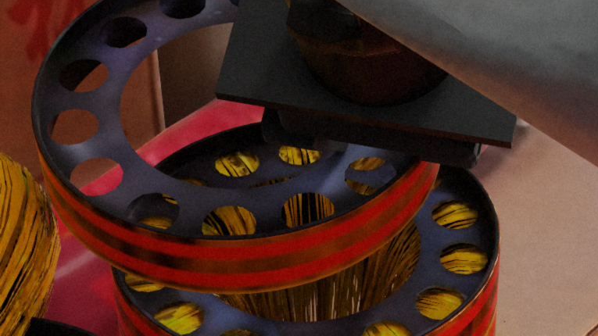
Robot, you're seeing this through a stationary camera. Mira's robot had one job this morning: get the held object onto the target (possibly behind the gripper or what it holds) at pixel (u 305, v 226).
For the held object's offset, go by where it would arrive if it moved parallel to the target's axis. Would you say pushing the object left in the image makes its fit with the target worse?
Yes

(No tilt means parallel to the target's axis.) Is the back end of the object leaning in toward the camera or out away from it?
toward

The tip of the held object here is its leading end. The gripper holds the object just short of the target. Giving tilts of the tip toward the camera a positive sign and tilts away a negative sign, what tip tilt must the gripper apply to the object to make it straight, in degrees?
+10.1°

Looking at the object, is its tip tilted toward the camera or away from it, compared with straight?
away

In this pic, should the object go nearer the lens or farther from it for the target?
Nearer
